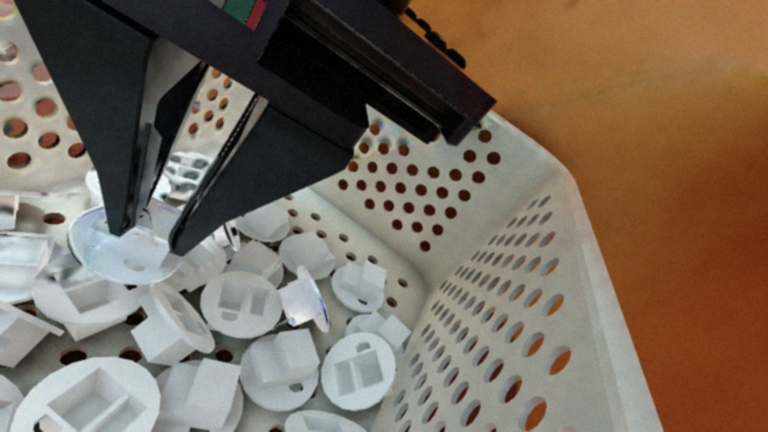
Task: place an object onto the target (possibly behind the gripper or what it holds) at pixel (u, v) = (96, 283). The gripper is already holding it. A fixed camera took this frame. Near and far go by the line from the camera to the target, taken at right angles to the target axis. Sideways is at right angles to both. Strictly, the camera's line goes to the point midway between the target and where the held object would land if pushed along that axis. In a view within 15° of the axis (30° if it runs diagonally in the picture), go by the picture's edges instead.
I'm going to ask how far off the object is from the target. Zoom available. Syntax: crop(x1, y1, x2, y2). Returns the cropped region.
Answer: crop(10, 150, 260, 400)
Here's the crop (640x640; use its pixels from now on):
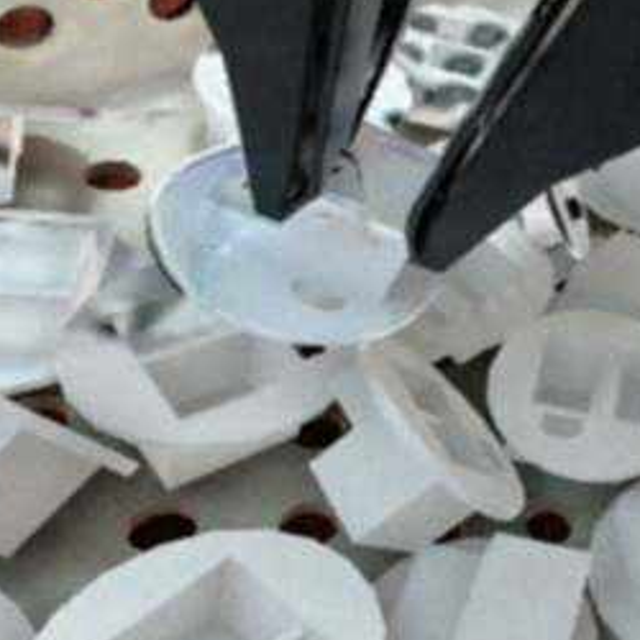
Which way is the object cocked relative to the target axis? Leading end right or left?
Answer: Left
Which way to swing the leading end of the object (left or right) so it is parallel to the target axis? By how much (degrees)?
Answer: Right, 12 degrees
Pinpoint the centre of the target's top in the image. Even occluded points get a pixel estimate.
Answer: (221, 341)
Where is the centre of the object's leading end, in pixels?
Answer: (303, 247)
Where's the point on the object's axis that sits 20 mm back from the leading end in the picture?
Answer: (363, 146)
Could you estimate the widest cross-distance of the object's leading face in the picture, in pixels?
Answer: 297 px
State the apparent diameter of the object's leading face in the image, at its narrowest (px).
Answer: 193 px
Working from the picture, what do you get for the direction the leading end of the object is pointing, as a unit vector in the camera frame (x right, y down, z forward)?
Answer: [-0.65, 0.65, 0.39]
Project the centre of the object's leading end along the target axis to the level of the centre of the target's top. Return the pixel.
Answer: (283, 348)
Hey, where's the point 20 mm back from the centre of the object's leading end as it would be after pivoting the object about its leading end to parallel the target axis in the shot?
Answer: (325, 134)
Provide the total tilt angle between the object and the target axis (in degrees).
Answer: 12 degrees
